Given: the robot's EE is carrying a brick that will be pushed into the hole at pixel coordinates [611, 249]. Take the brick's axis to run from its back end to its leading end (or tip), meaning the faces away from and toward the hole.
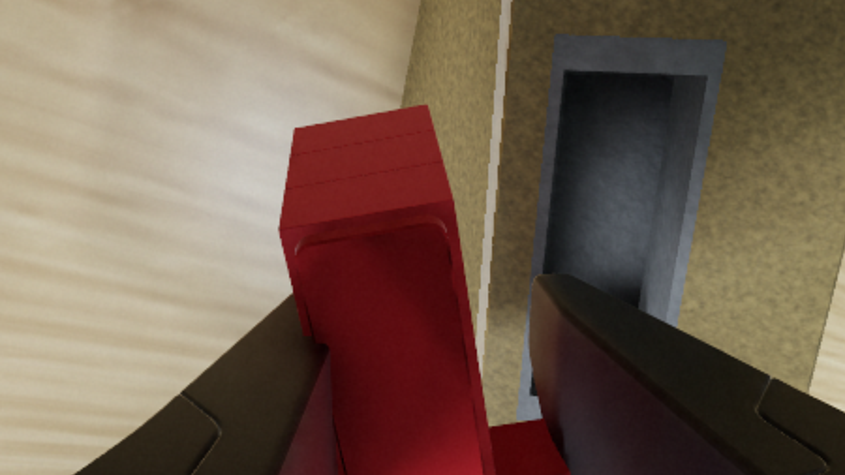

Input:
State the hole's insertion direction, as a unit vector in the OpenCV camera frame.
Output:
[0.12, -0.41, 0.90]

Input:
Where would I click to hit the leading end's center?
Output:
(394, 293)

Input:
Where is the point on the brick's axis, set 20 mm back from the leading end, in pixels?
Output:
(403, 382)

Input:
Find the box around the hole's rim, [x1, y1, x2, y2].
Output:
[529, 70, 707, 405]

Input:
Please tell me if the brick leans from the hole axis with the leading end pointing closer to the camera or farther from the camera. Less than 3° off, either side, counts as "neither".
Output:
neither

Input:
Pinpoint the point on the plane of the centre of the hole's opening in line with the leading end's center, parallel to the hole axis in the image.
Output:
(403, 241)

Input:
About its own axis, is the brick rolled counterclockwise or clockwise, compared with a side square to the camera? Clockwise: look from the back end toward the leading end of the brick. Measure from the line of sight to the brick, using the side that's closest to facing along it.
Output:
Counterclockwise

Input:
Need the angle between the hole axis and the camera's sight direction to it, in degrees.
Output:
26

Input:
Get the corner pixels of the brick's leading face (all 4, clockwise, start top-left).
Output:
(293, 127), (427, 103), (480, 435), (366, 453)

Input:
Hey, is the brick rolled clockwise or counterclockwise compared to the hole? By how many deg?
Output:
11° counterclockwise

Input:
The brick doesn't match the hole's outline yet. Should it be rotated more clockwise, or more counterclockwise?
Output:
It should be rotated more clockwise.

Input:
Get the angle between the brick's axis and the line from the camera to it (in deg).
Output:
28

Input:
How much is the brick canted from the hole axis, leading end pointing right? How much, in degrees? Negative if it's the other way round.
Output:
-7

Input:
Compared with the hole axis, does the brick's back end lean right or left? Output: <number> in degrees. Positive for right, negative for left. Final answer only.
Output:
7

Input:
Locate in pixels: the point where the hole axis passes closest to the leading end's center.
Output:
(627, 304)

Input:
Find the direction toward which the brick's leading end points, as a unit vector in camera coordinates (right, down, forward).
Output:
[-0.01, -0.42, 0.91]

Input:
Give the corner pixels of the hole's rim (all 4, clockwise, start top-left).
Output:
(564, 70), (707, 75), (651, 405), (529, 395)
